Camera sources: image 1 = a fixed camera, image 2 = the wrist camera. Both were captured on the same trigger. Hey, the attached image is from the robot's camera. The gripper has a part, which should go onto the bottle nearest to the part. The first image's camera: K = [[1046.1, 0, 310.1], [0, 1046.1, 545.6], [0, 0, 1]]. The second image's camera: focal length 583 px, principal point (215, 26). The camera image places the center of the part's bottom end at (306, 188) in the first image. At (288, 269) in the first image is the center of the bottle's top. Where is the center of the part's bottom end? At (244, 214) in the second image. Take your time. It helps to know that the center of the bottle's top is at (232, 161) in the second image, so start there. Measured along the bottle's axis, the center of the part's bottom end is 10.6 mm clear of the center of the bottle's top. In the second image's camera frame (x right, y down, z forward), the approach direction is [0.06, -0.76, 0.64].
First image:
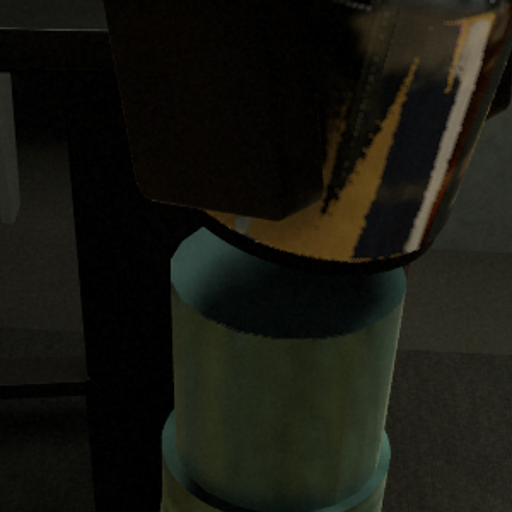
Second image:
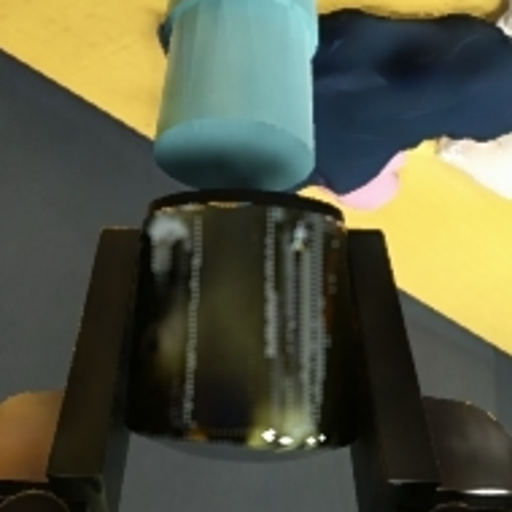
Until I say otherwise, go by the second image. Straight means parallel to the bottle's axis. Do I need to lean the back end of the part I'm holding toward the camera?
Yes.
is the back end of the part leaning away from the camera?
yes
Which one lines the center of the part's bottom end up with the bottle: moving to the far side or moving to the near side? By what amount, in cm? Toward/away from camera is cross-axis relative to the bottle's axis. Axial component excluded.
0.0 cm
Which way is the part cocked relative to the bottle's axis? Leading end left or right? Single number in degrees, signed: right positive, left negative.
0
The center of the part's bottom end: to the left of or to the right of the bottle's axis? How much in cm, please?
right, 0.3 cm
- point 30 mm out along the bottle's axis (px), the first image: (306, 38)
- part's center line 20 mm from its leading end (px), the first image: (341, 36)
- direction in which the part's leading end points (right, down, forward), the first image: [-0.21, 0.61, 0.76]
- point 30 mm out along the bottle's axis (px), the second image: (223, 328)
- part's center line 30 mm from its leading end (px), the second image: (238, 407)
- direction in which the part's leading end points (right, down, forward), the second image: [0.06, -0.85, 0.52]
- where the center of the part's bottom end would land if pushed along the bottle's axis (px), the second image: (246, 161)
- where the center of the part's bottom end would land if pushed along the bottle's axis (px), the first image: (299, 261)
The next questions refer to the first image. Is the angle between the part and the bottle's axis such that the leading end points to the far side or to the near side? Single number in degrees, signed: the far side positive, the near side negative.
5
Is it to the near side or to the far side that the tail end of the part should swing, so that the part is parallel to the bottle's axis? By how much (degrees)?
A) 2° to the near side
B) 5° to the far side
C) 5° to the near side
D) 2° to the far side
B
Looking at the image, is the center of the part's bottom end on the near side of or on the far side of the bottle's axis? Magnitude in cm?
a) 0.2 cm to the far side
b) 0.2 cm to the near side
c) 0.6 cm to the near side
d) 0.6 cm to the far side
a
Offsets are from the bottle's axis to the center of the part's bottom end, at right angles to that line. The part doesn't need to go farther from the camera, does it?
No, it doesn't.
